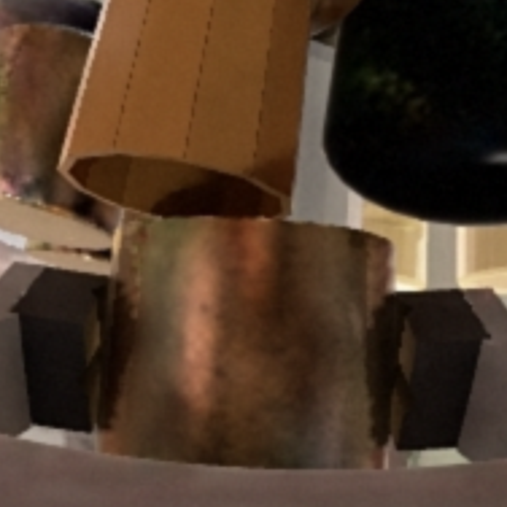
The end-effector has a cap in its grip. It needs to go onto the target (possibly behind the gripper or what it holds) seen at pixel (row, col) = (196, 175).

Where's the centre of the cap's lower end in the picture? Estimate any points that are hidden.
x=255, y=246

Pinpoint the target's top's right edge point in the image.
x=294, y=212

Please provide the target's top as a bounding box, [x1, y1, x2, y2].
[59, 151, 292, 227]

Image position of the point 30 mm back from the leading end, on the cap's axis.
x=243, y=452

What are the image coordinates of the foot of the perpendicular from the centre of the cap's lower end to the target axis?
x=169, y=230

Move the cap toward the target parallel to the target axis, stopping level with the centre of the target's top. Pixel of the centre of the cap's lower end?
x=259, y=212

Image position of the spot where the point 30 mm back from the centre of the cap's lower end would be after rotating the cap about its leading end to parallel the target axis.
x=230, y=452

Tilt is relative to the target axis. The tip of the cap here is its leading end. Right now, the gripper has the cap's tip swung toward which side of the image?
Left

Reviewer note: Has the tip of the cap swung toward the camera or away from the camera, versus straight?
The tip has swung 2° toward the camera.

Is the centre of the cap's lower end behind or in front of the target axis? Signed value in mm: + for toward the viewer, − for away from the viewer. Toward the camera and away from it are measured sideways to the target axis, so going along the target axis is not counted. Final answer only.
-2.2
